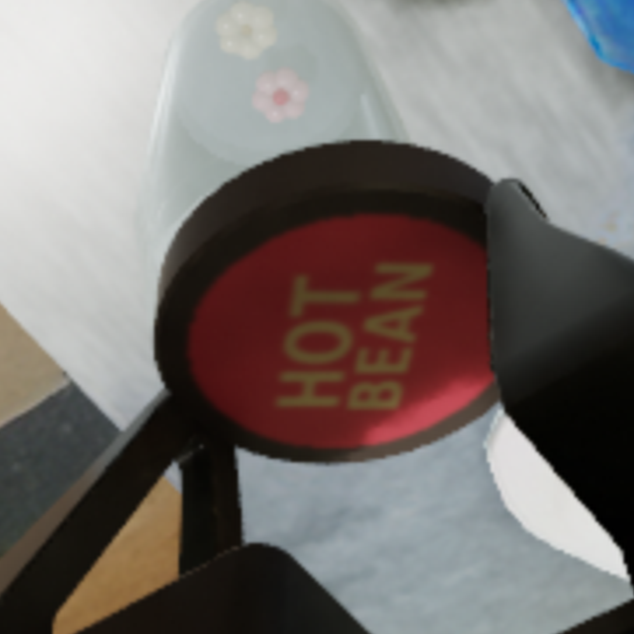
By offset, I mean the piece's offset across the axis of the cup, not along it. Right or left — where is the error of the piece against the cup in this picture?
Right
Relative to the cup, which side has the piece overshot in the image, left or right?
Right
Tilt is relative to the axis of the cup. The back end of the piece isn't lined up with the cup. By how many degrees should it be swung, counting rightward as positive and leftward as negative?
+2°
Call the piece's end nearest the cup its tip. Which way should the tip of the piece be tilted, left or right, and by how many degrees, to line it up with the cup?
Left, 2 degrees
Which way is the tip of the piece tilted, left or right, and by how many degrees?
Right, 2 degrees
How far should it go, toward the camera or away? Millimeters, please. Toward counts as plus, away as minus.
-7.4 mm
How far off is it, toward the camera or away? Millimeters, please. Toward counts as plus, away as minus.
+7.4 mm
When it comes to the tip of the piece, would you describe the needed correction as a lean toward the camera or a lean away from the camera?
Away
